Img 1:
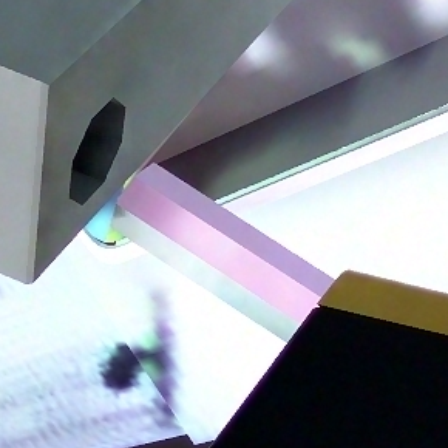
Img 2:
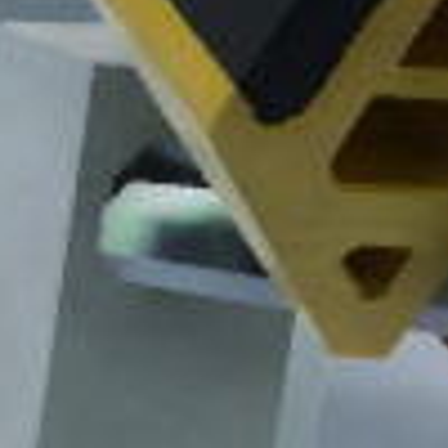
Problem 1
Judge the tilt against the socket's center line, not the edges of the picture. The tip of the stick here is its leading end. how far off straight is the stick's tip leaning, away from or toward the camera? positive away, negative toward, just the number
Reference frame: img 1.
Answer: +2.8°

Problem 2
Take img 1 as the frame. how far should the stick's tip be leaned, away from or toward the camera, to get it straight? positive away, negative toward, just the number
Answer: -2.8°

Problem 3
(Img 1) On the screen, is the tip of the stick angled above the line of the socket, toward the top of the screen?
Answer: Yes

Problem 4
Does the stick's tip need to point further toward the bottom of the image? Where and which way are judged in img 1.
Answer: Yes

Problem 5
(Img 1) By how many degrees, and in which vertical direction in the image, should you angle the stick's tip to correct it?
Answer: 10.8° down

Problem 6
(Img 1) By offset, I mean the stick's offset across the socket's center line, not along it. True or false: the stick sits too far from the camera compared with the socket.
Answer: True

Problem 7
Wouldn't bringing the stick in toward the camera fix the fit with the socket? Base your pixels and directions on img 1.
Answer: Yes

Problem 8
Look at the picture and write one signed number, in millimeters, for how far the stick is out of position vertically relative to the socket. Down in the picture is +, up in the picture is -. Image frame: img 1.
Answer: +2.7 mm
